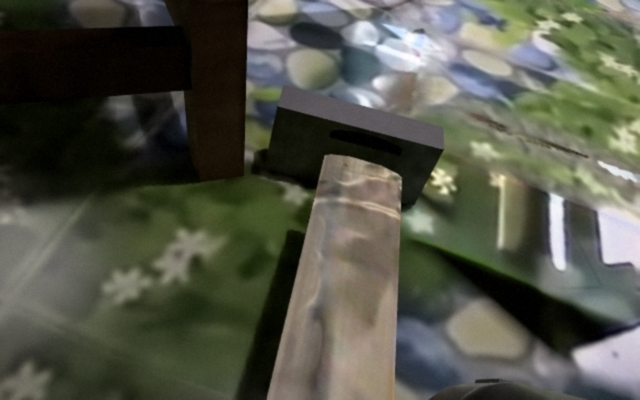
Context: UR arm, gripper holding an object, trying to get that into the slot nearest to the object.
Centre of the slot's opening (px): (366, 140)
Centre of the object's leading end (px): (363, 167)
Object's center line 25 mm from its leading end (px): (359, 191)
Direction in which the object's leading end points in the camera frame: [0.13, -0.58, 0.81]
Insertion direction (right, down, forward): [0.13, -0.72, 0.68]
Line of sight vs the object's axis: 32°
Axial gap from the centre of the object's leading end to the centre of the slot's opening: 38 mm
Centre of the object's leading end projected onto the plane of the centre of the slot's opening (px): (367, 125)
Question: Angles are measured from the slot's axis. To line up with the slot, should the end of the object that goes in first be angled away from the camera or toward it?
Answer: toward
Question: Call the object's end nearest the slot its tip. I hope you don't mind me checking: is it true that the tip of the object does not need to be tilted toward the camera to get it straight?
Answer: No
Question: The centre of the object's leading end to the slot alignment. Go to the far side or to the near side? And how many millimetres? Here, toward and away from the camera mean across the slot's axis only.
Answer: Far side, 13 mm
